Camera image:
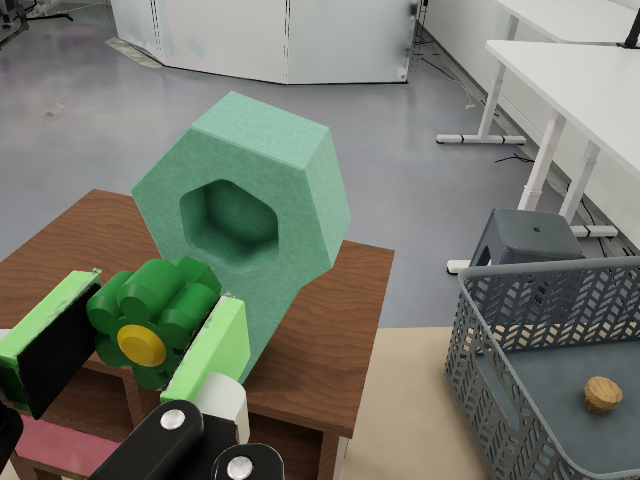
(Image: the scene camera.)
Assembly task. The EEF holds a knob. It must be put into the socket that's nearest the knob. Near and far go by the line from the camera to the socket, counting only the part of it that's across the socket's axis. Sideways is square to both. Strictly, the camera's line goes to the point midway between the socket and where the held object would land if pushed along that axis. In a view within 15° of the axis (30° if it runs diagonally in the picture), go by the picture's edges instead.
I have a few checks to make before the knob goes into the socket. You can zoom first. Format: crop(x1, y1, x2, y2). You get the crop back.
crop(10, 110, 340, 440)
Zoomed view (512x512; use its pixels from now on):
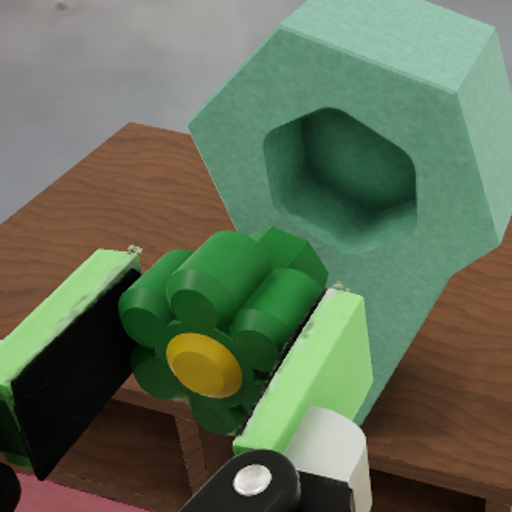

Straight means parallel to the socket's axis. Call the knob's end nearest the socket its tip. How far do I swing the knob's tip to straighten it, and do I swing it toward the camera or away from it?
4°, toward the camera

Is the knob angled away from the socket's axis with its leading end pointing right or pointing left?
right

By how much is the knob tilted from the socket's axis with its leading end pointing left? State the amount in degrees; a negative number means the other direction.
-3

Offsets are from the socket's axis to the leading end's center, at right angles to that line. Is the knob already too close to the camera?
No

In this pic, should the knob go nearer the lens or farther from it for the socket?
Nearer
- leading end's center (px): x=283, y=269
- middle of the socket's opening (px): x=340, y=185
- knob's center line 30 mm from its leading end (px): x=209, y=359
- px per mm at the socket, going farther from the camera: 3.1
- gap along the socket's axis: 0.0309 m
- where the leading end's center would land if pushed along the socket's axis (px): x=338, y=191
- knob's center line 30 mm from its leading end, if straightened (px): x=211, y=369
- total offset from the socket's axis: 0.0019 m
